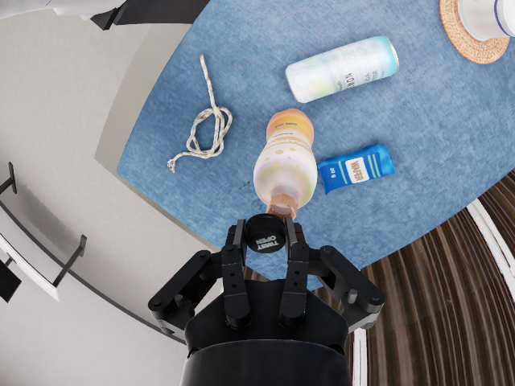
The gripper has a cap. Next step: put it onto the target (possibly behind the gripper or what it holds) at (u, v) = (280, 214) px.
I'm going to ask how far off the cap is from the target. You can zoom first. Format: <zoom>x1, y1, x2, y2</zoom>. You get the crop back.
<zoom>200, 160, 300, 260</zoom>
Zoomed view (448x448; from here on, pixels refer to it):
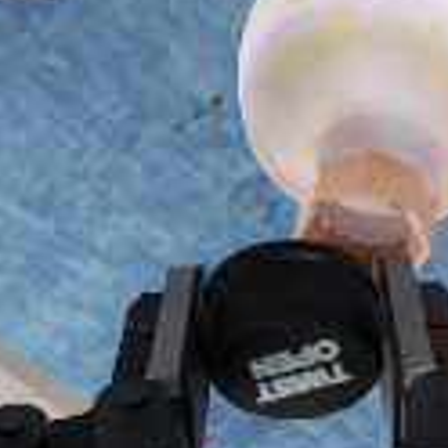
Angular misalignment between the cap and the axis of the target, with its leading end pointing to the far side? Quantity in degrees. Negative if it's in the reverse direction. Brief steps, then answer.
Leading end at (290, 299)
10 mm back along its center line: (292, 342)
If it were straight, that would be at (282, 339)
The difference has a component of 2.5 px to the far side
At about 3.75 px/mm, that's 2.5 / 3.75 = 0.7 mm
Its tail end leans asin(0.7 / 10) = 4° that way, so its leading end points to the near side
Answer: -4
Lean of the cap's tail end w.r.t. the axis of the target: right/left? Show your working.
Leading end at (290, 299)
10 mm back along its center line: (292, 342)
If it were straight, that would be at (282, 339)
The difference has a component of 10.3 px right
At about 5.61 px/mm, that's 10.3 / 5.61 = 1.8 mm
Its tail end leans asin(1.8 / 10) = 10° that way, so its leading end points left
Answer: right
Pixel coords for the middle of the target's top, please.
(361, 245)
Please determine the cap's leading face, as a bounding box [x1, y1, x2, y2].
[201, 239, 379, 353]
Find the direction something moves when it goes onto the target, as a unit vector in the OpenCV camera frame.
[0.18, -0.59, 0.79]
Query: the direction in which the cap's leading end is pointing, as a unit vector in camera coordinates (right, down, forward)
[0.00, -0.67, 0.74]
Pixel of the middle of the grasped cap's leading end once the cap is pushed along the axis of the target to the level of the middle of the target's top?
(305, 232)
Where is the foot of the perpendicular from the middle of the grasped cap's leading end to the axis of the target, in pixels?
(351, 313)
